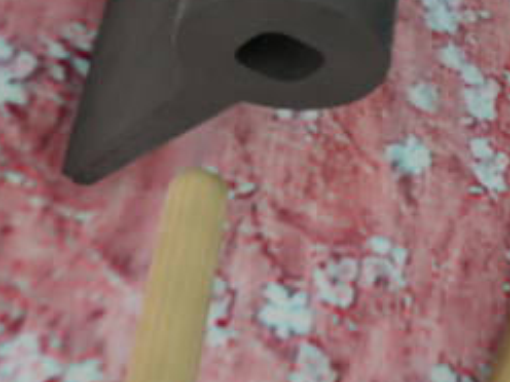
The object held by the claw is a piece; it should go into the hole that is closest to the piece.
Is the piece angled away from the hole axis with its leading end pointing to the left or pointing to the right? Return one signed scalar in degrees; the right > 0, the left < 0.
0
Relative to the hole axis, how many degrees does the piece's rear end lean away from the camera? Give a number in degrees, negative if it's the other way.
-8
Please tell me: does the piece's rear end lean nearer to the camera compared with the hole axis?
yes
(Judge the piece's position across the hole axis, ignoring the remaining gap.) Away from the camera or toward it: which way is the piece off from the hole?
away
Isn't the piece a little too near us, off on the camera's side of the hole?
No
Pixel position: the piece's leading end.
(202, 175)
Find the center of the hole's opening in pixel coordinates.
(279, 57)
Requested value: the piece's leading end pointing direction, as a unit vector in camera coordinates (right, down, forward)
[0.18, -0.84, 0.52]
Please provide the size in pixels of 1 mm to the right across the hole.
8.1
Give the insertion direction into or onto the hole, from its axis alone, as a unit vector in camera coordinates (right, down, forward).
[0.19, -0.90, 0.39]
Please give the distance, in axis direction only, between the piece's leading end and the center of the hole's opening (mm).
16.5 mm
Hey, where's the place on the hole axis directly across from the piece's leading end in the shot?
(259, 176)
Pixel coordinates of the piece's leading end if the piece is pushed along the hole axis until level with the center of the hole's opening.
(224, 58)
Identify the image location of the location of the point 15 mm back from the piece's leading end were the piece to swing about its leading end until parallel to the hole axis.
(179, 292)
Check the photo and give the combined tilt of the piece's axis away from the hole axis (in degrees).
8°
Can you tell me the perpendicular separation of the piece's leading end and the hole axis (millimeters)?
7.3 mm
